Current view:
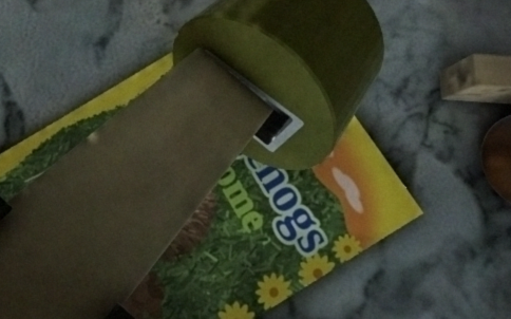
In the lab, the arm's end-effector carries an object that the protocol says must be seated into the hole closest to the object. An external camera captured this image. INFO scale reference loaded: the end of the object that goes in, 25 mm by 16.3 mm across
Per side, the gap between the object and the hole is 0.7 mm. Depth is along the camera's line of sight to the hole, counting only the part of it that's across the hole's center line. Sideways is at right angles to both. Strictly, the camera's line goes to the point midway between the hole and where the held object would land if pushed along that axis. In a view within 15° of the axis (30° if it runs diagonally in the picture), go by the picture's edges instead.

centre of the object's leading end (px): (225, 91)
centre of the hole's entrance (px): (241, 103)
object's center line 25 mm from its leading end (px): (166, 156)
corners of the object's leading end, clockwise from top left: (200, 43), (275, 108), (245, 132), (182, 76)
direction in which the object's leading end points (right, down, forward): [0.56, -0.62, 0.55]
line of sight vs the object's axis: 52°
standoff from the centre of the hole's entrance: 1.3 mm
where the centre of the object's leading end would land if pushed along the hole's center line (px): (227, 88)
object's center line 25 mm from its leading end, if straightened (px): (160, 155)
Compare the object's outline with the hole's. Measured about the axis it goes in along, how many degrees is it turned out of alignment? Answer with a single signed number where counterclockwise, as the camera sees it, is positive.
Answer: -8 degrees
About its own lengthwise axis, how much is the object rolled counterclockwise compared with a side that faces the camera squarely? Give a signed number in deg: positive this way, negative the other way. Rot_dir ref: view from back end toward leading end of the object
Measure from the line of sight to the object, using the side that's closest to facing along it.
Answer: +2
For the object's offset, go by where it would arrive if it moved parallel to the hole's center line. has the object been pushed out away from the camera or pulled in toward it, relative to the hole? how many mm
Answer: pulled in toward the camera, 0.9 mm
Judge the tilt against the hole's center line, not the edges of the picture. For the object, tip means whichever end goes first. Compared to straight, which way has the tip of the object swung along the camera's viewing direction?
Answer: Away from the camera
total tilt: 5°
